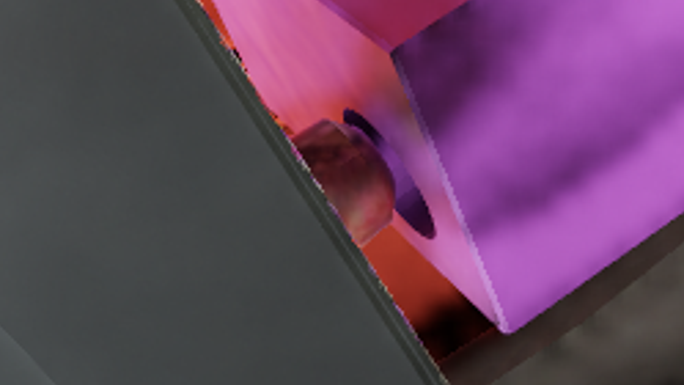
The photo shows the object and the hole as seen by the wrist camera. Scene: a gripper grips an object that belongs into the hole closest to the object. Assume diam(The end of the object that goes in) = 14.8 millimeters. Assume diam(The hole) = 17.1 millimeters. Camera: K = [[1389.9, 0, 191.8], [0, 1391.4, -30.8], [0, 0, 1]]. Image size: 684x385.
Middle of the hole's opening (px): (388, 173)
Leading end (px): (379, 155)
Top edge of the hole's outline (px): (344, 108)
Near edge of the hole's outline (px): (403, 164)
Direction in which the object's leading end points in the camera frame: [0.84, -0.52, 0.16]
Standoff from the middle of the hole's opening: 0.1 mm
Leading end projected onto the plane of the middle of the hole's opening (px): (380, 154)
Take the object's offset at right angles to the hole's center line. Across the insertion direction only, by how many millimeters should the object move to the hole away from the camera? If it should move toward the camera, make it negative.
+2.1 mm
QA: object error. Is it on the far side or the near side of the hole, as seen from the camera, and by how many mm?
Near side, 2.1 mm
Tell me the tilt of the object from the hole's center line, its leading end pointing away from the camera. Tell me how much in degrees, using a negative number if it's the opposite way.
-1
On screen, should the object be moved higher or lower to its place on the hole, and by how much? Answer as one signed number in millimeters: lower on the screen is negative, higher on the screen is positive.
-2.2 mm
